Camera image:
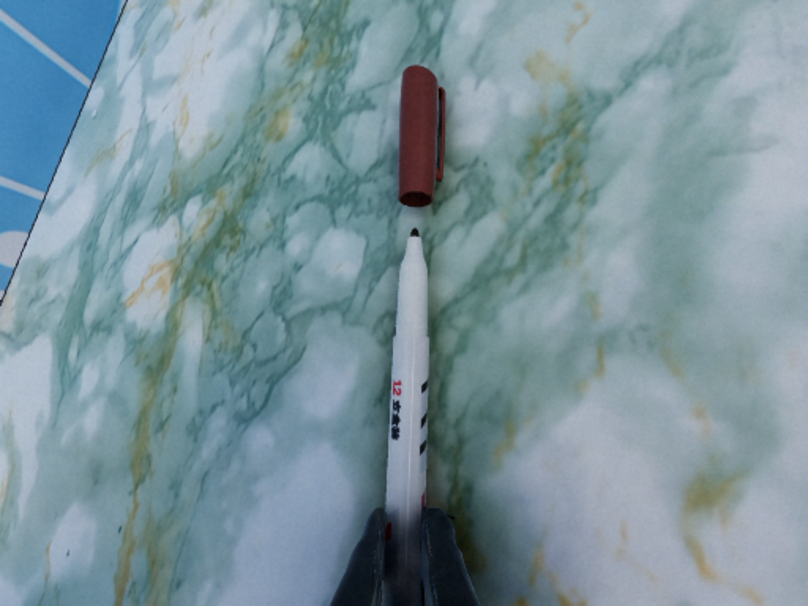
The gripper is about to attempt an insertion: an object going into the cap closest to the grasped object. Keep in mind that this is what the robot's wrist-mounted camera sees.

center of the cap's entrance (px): x=415, y=199
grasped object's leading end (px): x=415, y=228
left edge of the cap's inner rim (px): x=400, y=199
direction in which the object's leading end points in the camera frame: [0.04, -0.98, 0.18]
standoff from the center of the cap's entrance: 8.0 mm
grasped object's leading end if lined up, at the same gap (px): x=414, y=225
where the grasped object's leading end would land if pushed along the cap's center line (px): x=415, y=203
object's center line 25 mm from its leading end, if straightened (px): x=412, y=310
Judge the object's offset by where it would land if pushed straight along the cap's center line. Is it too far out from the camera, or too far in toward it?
Too far out from the camera, 2.1 mm.
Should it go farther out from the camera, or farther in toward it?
Farther in toward the camera, 2.1 mm.
